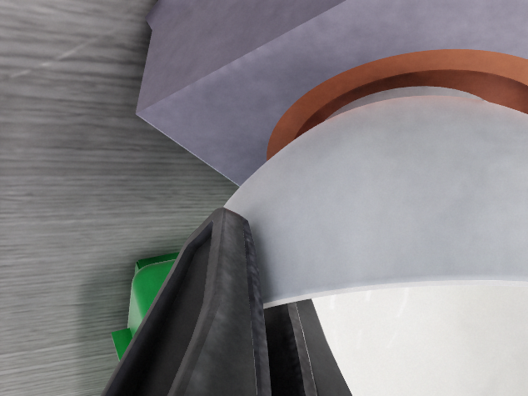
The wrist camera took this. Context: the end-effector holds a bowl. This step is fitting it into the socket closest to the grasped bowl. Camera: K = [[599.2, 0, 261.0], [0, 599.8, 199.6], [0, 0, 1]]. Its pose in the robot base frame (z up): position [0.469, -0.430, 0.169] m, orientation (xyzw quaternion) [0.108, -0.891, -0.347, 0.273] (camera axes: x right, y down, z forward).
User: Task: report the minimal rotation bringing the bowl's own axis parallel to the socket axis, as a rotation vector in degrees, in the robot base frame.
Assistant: [1, 0, 0]
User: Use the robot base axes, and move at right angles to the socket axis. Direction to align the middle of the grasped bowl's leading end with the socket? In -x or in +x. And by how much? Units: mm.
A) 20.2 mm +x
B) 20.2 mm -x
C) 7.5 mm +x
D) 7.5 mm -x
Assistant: D
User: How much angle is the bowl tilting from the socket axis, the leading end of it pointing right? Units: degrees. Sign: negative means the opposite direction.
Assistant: 1
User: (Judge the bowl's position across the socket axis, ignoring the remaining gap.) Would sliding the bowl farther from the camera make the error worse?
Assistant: No
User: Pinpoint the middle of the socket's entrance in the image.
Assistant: (420, 161)
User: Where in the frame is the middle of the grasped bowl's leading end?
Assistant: (406, 149)
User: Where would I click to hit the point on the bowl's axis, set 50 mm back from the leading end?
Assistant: (419, 314)
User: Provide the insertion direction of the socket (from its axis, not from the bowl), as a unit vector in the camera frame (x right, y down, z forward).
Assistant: [0.05, -0.86, 0.51]
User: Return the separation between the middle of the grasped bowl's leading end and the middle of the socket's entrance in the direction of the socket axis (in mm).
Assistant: 0.2 mm
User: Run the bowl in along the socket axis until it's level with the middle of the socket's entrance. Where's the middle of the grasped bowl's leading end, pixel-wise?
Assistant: (406, 148)
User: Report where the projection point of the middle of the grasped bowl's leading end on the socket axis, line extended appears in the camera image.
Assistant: (420, 162)
